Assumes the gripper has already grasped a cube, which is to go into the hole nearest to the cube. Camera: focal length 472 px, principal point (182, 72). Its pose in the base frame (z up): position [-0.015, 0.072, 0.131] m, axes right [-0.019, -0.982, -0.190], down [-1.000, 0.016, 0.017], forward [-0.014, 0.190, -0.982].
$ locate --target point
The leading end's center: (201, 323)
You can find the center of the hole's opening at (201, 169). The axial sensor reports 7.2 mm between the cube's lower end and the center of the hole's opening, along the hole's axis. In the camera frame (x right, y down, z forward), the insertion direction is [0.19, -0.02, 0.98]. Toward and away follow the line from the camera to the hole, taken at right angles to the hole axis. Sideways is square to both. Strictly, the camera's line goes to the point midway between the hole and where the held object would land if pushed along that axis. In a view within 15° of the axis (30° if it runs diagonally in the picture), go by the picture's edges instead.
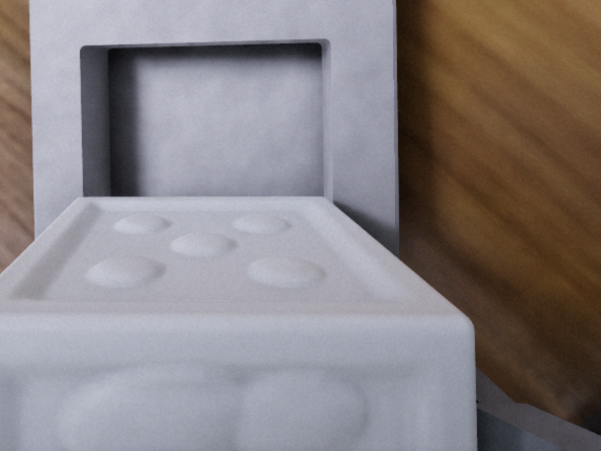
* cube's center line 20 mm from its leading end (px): (204, 382)
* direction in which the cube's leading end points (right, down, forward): [0.02, 0.03, 1.00]
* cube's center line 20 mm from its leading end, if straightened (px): (184, 386)
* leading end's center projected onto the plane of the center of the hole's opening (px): (206, 306)
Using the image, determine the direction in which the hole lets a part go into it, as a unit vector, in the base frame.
[0.00, 0.00, -1.00]
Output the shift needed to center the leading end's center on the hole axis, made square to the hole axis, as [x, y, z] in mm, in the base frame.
[31.2, 0.6, 0.0]
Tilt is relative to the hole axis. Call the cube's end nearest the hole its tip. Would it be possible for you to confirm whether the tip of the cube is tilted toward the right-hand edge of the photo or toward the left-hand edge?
It is tilted toward the left-hand edge.
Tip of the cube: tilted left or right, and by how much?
Left by 8.2°
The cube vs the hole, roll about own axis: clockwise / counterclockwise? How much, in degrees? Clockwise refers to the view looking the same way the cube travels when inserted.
0.5° clockwise
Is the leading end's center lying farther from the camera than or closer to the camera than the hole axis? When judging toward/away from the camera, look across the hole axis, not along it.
farther
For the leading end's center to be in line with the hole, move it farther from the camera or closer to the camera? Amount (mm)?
29 mm closer
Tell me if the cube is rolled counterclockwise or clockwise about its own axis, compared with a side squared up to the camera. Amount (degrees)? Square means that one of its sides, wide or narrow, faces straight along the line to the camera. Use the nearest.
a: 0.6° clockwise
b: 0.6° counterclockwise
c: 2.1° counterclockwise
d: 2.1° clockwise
d
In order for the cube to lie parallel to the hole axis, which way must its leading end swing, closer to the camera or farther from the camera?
closer
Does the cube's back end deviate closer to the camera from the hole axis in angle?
yes
